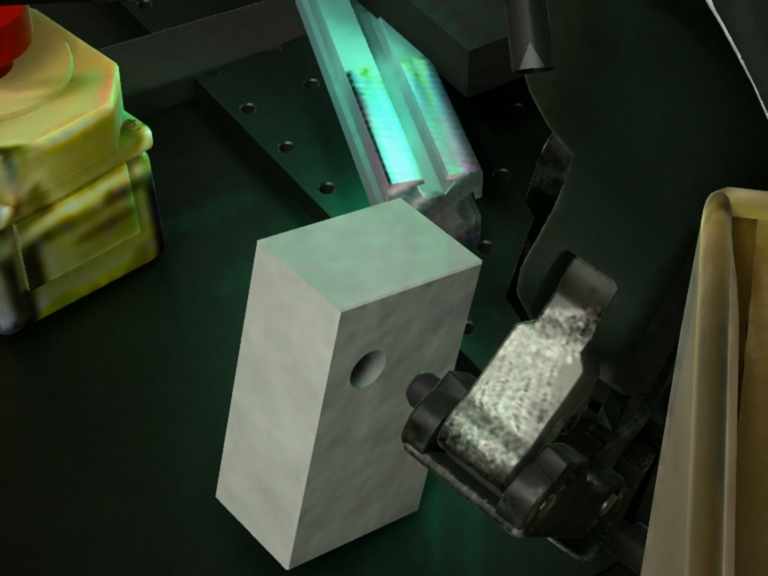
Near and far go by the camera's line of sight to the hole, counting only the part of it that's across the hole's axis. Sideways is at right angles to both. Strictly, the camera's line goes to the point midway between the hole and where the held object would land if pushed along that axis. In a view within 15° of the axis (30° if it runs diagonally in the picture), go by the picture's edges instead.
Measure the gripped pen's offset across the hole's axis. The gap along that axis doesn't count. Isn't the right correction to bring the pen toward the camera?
No

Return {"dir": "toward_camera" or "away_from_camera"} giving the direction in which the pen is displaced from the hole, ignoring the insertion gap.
{"dir": "toward_camera"}

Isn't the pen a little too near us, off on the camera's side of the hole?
Yes

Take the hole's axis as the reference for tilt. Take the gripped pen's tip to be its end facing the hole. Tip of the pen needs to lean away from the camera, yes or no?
Yes

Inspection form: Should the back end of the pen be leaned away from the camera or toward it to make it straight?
The back end should be leaned 12° toward the camera.

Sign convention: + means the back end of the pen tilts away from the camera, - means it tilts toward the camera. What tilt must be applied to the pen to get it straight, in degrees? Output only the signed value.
-12

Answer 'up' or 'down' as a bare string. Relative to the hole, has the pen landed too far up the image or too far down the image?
up
